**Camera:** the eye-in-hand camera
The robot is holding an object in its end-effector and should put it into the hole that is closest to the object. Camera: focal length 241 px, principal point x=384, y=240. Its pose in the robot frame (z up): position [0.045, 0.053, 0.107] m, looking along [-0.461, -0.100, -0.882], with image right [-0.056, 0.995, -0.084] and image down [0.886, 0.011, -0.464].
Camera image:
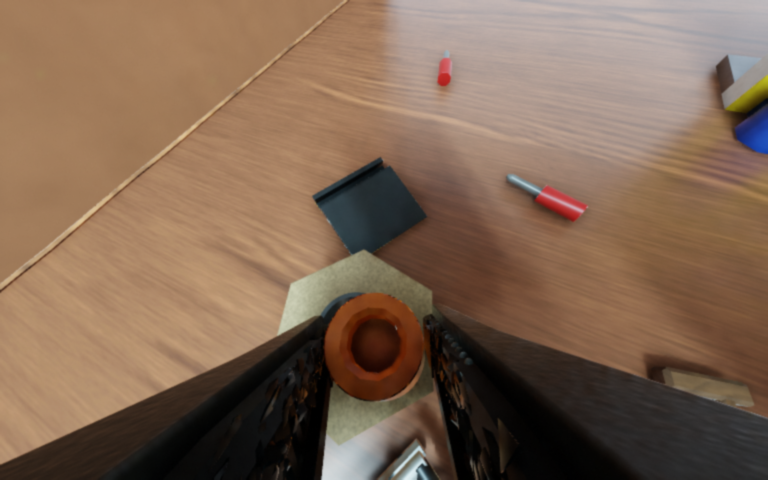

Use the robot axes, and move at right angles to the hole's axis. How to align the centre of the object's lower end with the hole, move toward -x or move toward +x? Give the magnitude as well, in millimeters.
-x, 8 mm
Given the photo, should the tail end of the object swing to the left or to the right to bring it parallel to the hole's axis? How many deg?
Left, 1°
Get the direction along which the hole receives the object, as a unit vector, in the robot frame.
[0.00, 0.00, -1.00]
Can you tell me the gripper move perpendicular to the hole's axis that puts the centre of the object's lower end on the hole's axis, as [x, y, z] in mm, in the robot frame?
[-8.5, -15.5, 0.0]
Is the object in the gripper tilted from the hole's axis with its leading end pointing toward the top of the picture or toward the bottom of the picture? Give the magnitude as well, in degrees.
Down, 1°
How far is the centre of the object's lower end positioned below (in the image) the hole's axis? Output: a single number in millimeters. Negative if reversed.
+9
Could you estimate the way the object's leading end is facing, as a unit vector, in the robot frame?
[0.02, -0.01, -1.00]
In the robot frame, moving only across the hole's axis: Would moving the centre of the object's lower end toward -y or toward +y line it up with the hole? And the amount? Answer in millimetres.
-y, 16 mm
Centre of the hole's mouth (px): x=353, y=330
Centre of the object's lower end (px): x=382, y=350
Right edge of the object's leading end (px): x=424, y=350
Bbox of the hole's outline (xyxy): [319, 296, 387, 369]
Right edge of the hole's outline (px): x=387, y=330
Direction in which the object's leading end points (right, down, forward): [0.07, 0.48, 0.88]
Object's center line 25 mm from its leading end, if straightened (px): x=373, y=344
